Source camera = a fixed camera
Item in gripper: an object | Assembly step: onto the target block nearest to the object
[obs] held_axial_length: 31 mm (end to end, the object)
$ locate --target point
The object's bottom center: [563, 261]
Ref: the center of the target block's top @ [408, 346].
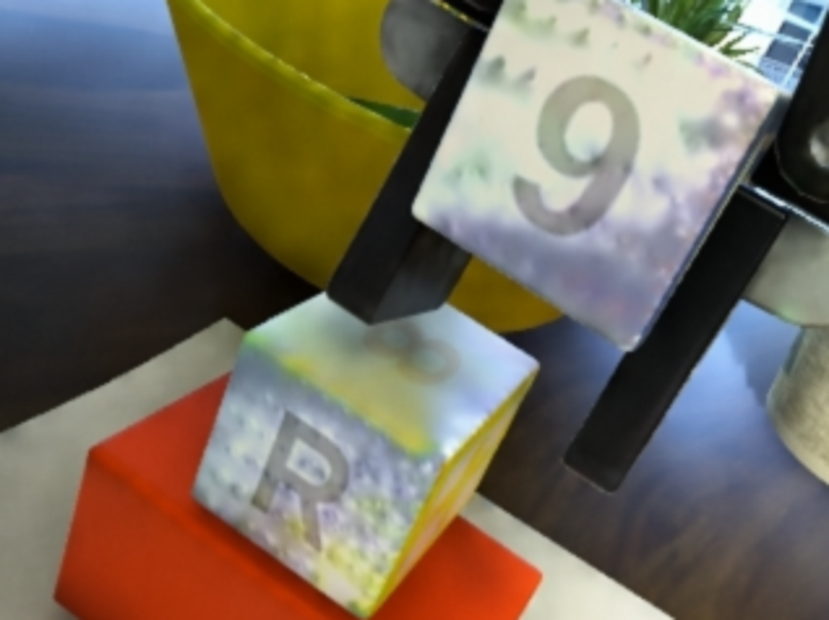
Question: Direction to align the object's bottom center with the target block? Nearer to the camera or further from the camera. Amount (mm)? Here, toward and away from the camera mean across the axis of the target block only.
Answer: 0.4 mm further
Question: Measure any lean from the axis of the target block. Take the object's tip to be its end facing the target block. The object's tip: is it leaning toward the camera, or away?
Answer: toward
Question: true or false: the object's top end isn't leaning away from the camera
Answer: false
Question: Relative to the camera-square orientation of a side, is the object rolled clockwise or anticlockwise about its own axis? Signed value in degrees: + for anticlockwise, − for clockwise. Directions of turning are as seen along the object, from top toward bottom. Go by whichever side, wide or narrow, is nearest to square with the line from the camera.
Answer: -14.3
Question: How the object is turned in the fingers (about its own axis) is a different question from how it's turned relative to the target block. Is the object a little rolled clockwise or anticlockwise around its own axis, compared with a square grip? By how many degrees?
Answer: 0.8 deg clockwise
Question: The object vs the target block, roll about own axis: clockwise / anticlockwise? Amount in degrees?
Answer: 3.4 deg clockwise
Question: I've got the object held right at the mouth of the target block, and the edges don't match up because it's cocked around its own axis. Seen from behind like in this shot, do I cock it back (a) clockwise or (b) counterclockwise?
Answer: b
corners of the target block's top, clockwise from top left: [240, 329], [382, 258], [544, 360], [444, 466]
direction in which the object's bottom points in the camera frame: [-0.45, 0.85, 0.27]
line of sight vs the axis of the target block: 54.6 deg
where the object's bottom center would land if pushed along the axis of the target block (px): [500, 388]
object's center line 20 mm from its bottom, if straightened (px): [633, 119]
